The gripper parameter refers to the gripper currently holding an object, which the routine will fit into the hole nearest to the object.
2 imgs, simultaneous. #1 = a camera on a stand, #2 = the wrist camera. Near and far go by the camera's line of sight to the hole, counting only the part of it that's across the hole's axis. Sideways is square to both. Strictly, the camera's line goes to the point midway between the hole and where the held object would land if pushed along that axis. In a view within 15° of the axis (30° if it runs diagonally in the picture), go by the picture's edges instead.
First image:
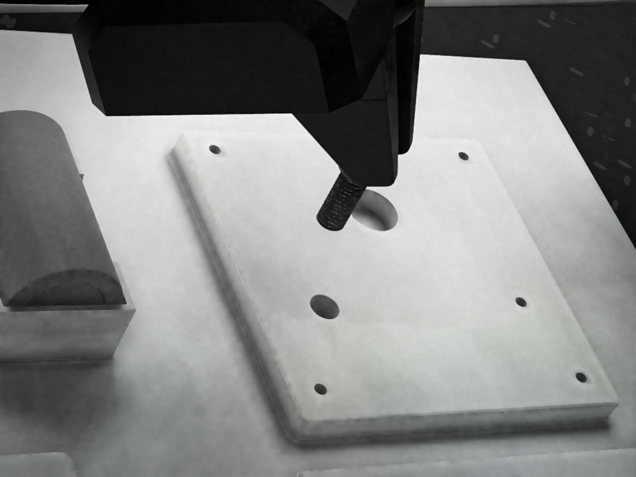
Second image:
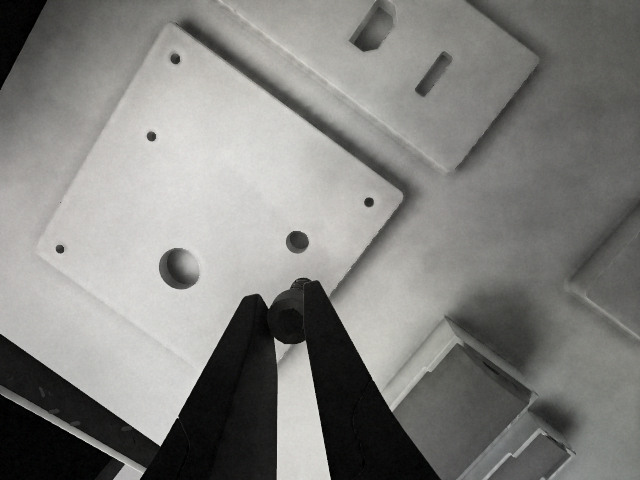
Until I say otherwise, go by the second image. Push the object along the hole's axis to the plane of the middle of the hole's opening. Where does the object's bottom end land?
(313, 267)
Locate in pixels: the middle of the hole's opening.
(297, 242)
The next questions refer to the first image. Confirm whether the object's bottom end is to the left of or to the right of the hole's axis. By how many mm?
10.9 mm left
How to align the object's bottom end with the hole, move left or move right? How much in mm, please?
10.9 mm right
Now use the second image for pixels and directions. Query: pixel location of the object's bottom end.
(303, 289)
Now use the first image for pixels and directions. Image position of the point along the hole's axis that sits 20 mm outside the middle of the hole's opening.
(352, 260)
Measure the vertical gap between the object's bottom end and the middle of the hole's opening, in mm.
31.3
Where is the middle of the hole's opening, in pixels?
(324, 306)
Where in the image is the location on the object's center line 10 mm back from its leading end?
(344, 196)
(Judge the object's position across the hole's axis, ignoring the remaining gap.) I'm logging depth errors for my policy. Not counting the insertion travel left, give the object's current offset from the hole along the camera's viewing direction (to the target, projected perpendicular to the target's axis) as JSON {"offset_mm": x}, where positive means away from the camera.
{"offset_mm": -4.2}
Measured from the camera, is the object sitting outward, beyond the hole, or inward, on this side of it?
Inward
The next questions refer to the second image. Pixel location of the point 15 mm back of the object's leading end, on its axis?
(297, 304)
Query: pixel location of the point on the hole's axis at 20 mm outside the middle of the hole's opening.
(289, 252)
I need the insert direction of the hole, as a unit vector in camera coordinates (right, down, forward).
[0.08, -0.17, 0.98]
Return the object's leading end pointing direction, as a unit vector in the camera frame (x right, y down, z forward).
[0.08, -0.18, 0.98]
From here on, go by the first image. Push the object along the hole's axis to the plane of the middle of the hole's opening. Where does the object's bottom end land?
(286, 295)
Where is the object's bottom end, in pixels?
(330, 221)
